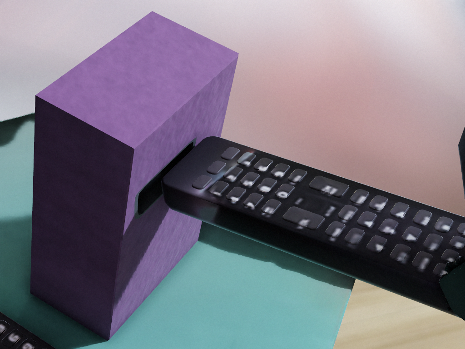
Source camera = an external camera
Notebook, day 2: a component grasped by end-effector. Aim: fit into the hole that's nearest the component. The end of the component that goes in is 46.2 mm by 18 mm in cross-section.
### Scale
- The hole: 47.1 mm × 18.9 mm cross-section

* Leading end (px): (184, 169)
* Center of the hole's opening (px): (165, 179)
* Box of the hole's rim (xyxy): [137, 142, 193, 214]
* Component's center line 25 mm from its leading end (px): (228, 185)
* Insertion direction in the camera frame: [-0.85, -0.45, 0.26]
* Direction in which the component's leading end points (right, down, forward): [-0.86, -0.30, 0.41]
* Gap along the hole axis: 3.8 mm
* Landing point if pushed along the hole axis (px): (177, 166)
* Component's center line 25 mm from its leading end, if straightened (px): (228, 193)
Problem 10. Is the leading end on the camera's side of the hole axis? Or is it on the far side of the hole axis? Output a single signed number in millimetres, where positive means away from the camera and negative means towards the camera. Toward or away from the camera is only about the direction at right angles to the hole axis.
6.8
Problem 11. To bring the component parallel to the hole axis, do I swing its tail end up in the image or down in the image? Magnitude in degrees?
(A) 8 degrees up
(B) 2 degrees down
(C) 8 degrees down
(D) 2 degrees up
C
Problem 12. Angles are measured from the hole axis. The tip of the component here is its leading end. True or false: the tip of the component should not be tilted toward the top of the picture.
False
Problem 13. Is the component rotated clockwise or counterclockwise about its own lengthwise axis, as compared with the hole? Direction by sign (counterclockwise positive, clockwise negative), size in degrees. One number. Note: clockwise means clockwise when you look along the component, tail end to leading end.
1
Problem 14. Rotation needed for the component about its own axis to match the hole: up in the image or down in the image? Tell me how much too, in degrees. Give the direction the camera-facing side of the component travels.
1 degree up
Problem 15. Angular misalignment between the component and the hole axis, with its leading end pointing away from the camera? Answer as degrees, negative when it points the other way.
10
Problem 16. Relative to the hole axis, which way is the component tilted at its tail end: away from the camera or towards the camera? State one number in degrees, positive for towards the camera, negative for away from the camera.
10
